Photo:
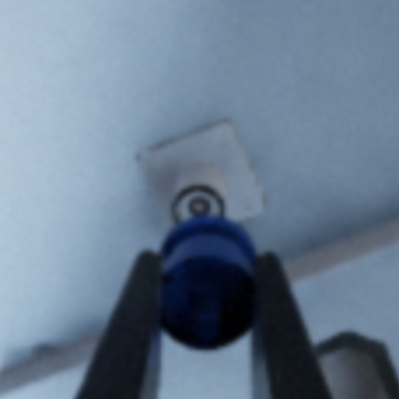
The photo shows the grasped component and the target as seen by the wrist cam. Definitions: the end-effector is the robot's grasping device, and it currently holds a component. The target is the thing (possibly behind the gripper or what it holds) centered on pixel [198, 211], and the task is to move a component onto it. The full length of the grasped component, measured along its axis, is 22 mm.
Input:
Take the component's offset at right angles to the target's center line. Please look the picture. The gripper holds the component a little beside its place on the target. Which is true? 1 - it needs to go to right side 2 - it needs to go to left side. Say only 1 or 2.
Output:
2
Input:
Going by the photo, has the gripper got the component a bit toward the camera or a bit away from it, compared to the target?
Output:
A bit away from the camera, 2.1 mm.
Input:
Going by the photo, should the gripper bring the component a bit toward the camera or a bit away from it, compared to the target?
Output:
A bit toward the camera, 2.1 mm.
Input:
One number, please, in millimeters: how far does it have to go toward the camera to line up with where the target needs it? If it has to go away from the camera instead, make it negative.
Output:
+2.1 mm
